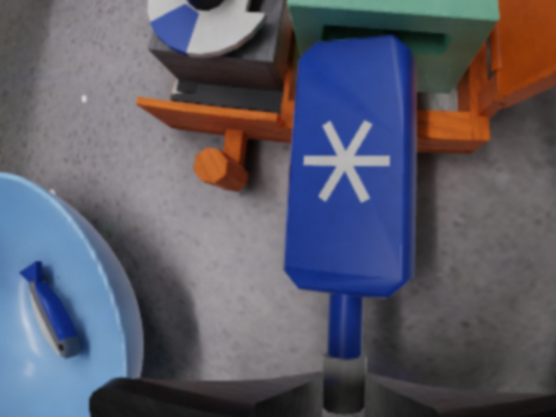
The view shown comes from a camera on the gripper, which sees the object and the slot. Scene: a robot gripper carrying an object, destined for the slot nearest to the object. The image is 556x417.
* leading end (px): (357, 43)
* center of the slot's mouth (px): (384, 41)
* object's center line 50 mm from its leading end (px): (350, 188)
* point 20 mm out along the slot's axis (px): (381, 95)
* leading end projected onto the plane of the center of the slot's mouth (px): (357, 39)
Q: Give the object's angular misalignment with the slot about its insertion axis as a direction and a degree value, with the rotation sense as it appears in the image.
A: anticlockwise 19 deg
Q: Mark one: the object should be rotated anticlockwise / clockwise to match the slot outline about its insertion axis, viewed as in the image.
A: clockwise
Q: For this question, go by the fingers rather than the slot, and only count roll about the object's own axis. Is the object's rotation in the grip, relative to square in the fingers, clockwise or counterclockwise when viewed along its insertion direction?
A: Counterclockwise
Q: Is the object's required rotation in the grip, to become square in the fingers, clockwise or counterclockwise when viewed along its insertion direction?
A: Clockwise
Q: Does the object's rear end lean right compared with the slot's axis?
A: yes
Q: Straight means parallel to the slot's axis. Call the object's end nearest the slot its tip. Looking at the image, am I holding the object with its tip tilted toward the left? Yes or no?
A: Yes
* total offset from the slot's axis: 9.5 mm
